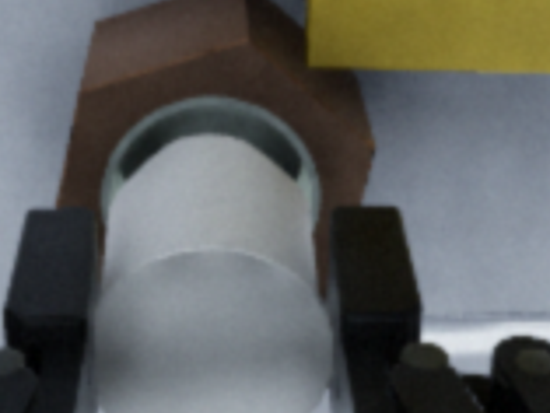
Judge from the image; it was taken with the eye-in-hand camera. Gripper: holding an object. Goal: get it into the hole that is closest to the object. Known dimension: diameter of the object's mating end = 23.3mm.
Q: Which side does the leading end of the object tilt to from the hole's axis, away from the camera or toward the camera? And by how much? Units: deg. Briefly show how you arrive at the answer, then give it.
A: Leading end at (209, 223)
20 mm back along its center line: (209, 322)
If it were straight, that would be at (210, 303)
The difference has a component of 19.7 px away from the camera
At about 8.63 px/mm, that's 19.7 / 8.63 = 2.3 mm
Its tail end leans asin(2.3 / 20) = 7° that way, so its leading end points toward the camera
=> 7° toward
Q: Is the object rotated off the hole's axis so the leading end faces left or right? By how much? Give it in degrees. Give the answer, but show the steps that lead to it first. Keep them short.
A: Leading end at (209, 223)
20 mm back along its center line: (209, 322)
If it were straight, that would be at (210, 303)
The difference has a component of 0.5 px left
At about 9.58 px/mm, that's 0.5 / 9.58 = 0.1 mm
Its tail end leans asin(0.1 / 20) = 0° that way
=> 0°
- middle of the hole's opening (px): (211, 199)
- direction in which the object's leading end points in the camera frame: [-0.06, -0.39, 0.92]
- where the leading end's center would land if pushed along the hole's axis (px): (209, 203)
